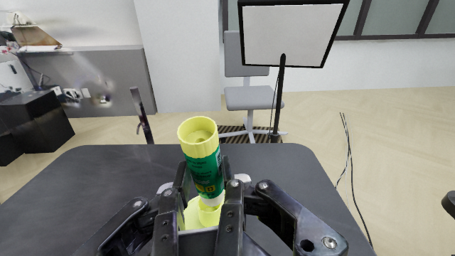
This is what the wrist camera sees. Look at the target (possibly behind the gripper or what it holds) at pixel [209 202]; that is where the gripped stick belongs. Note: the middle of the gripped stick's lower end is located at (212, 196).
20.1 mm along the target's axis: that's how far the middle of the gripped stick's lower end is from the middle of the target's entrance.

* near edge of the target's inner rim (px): (210, 212)
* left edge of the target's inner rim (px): (198, 203)
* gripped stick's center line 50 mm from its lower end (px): (207, 172)
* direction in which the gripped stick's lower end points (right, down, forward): [0.05, 0.71, 0.71]
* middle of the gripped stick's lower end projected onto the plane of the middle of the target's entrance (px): (213, 207)
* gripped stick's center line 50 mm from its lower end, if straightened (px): (210, 162)
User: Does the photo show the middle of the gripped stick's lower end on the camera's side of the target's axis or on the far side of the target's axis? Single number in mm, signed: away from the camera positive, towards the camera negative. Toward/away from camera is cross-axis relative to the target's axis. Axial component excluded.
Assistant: -8.4
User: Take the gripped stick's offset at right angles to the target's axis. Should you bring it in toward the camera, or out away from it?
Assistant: Out away from it
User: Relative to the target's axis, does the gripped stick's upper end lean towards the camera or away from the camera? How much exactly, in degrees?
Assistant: towards, 14°
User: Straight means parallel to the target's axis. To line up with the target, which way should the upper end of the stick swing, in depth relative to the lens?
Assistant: Away from the lens
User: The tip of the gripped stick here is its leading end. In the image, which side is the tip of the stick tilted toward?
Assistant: Right
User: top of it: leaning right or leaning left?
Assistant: left
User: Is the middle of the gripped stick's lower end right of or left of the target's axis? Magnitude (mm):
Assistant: right, 4.2 mm
